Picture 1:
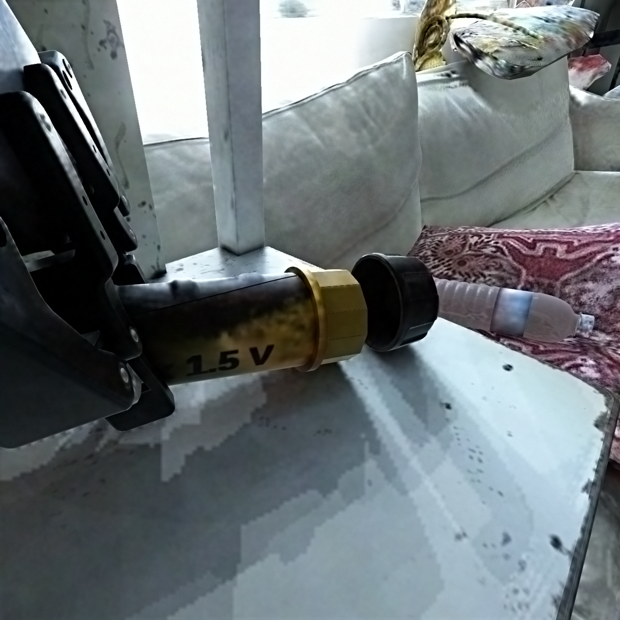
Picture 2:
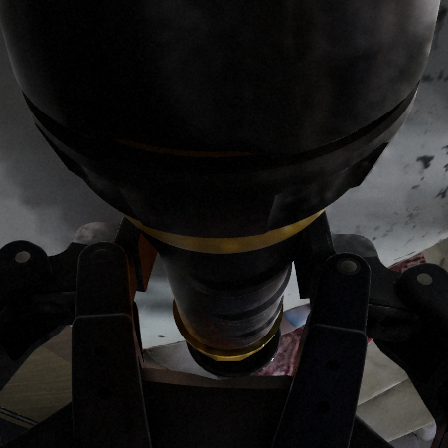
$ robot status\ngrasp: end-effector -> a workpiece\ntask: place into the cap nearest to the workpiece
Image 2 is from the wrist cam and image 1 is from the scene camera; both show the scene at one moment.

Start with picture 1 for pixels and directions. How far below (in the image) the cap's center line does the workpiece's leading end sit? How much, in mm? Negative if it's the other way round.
+3.1
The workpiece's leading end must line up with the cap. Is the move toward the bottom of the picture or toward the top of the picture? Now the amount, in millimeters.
up, 3.1 mm
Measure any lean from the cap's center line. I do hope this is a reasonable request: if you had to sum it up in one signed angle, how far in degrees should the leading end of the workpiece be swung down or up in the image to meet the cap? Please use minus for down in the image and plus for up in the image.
+2°
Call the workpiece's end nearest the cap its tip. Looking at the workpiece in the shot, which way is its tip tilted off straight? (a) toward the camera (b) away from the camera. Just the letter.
b
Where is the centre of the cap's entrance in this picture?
(372, 303)
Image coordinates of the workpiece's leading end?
(342, 314)
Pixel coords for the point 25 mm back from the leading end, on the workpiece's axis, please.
(297, 319)
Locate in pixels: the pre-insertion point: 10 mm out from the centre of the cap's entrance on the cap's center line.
(355, 305)
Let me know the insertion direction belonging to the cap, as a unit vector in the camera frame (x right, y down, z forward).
[0.91, -0.14, 0.39]
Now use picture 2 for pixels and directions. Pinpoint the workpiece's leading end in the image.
(228, 320)
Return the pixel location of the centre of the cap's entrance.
(233, 333)
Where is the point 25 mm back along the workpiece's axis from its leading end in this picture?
(227, 305)
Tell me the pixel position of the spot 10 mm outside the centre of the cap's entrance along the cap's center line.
(233, 328)
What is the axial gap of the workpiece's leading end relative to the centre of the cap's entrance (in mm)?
19.0 mm
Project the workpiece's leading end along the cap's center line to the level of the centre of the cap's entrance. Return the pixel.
(228, 330)
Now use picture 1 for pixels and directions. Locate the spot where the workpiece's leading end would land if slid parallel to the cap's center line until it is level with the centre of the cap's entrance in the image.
(373, 308)
